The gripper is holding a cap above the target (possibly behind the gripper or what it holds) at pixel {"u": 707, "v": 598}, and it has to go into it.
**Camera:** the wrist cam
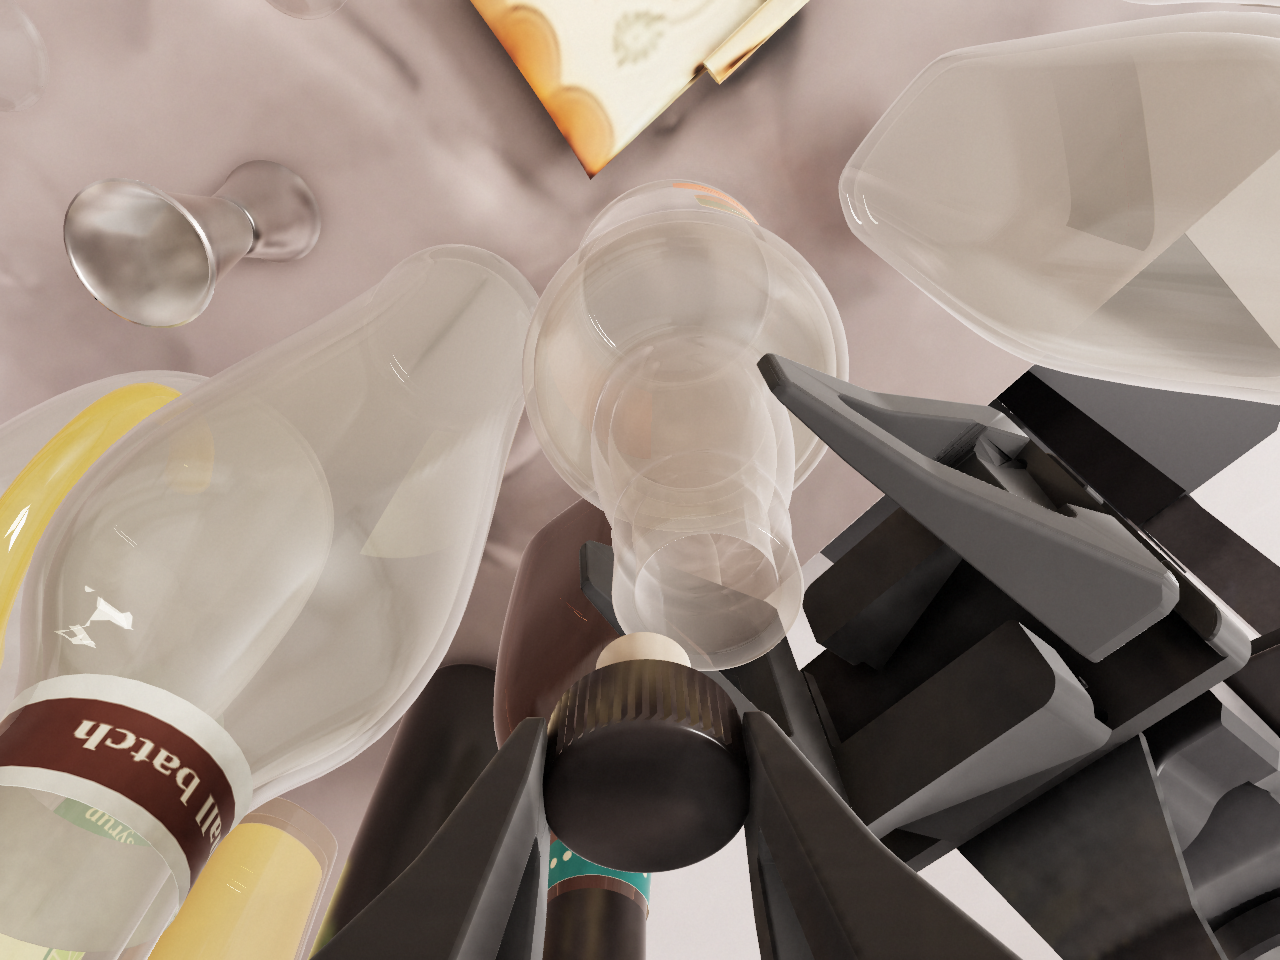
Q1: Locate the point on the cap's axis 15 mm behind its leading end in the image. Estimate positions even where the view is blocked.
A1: (644, 734)
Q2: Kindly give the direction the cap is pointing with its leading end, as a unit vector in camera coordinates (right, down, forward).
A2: [-0.01, -0.43, 0.90]
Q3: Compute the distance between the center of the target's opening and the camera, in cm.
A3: 12.0 cm
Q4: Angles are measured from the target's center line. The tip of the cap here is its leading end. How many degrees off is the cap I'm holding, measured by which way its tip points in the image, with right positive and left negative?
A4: -2°
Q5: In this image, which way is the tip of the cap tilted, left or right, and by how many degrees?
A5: Left, 2 degrees
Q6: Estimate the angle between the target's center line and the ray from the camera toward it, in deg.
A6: 36°
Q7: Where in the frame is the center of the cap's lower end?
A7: (643, 666)
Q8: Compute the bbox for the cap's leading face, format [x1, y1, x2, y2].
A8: [595, 628, 690, 703]
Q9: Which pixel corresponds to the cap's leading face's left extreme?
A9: (596, 669)
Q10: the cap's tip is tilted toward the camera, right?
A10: no
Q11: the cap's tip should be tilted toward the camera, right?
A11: yes
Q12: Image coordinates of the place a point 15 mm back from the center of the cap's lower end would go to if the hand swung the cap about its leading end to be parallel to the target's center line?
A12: (642, 737)
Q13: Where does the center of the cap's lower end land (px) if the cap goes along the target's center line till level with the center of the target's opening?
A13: (643, 662)
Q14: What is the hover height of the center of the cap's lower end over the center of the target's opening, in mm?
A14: 1.0 mm
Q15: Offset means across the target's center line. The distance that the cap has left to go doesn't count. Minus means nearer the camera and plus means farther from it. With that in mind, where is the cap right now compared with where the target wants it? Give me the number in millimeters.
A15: +12.4 mm
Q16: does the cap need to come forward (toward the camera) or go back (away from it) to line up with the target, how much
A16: forward, 12.4 mm
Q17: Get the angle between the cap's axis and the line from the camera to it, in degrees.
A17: 39°
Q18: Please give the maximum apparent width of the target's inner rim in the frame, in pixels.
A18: 148 px
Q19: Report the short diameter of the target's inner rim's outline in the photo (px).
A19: 120 px
